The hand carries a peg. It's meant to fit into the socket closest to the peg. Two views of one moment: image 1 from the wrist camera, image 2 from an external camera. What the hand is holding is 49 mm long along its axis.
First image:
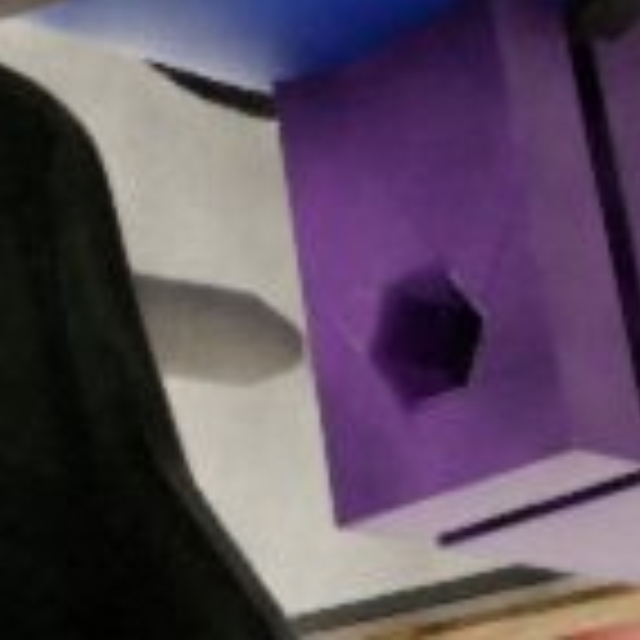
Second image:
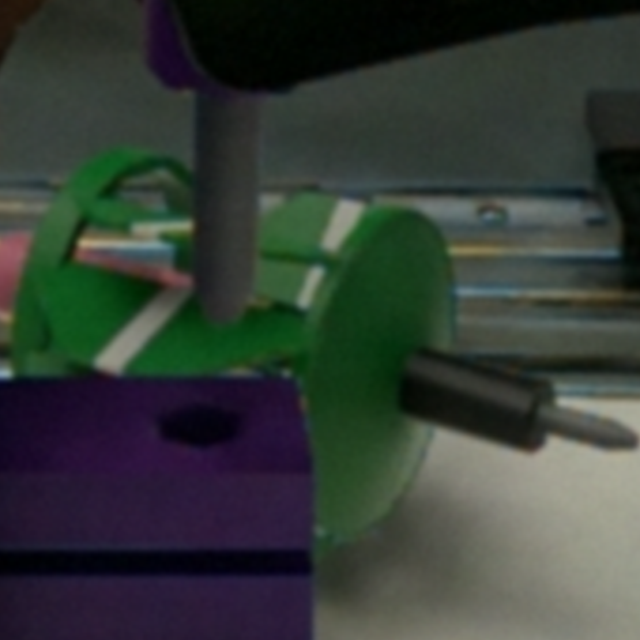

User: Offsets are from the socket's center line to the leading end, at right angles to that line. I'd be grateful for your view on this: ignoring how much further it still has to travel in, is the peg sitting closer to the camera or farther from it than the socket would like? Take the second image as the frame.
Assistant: closer

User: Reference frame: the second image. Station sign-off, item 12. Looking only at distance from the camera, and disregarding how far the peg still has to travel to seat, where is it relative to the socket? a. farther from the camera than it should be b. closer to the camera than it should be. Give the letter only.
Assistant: b

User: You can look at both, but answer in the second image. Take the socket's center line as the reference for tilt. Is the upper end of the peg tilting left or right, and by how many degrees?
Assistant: Right, 1.6 degrees

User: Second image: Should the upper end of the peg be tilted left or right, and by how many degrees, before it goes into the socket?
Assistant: Left, 1.6 degrees

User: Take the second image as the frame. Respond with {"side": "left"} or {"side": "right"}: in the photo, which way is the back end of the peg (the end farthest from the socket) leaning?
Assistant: {"side": "right"}

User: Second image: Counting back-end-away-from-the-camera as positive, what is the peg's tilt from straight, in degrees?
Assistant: -3.2 degrees

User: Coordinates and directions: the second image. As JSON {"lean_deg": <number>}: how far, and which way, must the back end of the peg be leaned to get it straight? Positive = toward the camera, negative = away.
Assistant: {"lean_deg": -3.2}

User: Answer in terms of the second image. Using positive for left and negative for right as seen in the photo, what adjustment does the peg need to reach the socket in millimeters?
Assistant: +2.2 mm

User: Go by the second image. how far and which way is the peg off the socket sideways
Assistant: 2.2 mm right
